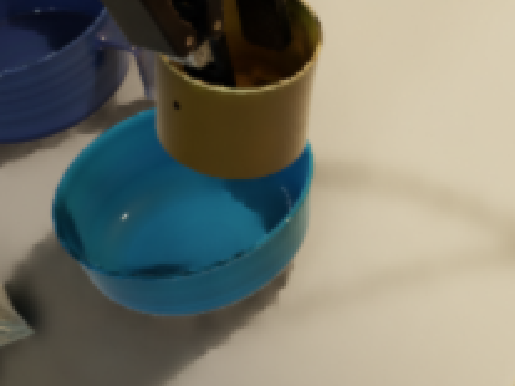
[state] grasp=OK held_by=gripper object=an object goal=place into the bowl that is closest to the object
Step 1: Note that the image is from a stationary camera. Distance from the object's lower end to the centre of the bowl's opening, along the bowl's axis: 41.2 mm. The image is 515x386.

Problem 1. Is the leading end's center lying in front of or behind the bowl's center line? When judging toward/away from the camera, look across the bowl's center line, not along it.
In front

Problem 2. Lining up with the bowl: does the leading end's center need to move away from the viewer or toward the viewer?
Away

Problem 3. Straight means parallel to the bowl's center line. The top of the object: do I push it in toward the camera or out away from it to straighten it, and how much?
Out away from the camera, 6.5 degrees

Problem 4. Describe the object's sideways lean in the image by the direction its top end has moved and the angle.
Right, 14.1°

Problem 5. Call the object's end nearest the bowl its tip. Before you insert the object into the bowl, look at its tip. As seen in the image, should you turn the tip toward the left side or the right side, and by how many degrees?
The right side, 14.1 degrees

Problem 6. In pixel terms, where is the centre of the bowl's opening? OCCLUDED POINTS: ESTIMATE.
[181, 185]

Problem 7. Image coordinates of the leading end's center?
[232, 128]

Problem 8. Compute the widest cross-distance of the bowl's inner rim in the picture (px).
258

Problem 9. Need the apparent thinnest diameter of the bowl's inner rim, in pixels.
164

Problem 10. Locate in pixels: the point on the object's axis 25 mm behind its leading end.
[234, 85]

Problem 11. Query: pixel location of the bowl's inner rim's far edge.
[158, 108]

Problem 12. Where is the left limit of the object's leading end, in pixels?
[157, 138]

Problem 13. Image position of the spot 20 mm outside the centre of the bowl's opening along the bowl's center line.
[170, 151]

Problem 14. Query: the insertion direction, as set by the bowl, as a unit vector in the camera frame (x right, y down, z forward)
[0.22, 0.77, 0.60]

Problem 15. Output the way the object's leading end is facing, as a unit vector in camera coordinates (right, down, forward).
[-0.04, 0.75, 0.66]

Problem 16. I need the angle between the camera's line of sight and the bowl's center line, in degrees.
50.6

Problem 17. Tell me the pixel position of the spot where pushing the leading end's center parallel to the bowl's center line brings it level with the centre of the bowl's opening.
[254, 199]

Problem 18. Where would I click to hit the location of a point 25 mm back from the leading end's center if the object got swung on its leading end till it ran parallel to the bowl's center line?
[218, 84]
